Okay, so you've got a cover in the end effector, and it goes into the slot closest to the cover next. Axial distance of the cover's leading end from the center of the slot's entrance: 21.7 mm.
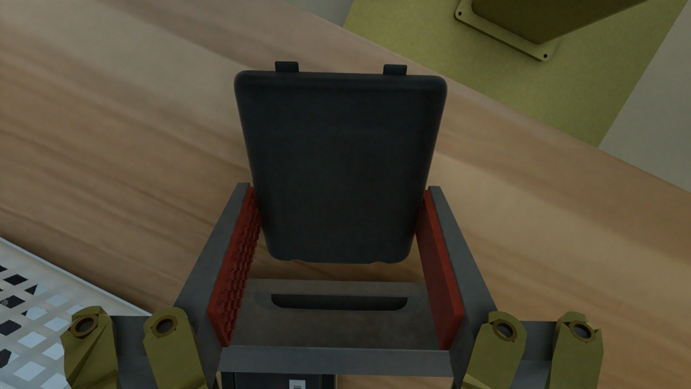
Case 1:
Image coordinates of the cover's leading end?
[338, 260]
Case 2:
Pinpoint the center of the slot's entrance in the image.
[339, 302]
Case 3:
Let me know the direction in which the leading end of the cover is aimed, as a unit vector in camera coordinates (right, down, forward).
[-0.02, 0.74, 0.67]
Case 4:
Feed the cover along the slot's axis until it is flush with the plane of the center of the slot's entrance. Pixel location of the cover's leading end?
[337, 289]
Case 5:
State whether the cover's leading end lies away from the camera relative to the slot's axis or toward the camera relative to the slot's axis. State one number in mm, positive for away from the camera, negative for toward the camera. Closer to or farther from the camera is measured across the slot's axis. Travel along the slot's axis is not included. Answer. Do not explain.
8
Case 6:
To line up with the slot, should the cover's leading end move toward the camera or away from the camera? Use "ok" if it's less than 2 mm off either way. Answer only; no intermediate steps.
toward
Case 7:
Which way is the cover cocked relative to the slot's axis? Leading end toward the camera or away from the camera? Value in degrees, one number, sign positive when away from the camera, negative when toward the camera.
3
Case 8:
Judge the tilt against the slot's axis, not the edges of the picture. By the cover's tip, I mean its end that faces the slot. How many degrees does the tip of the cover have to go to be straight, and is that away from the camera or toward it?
3°, toward the camera
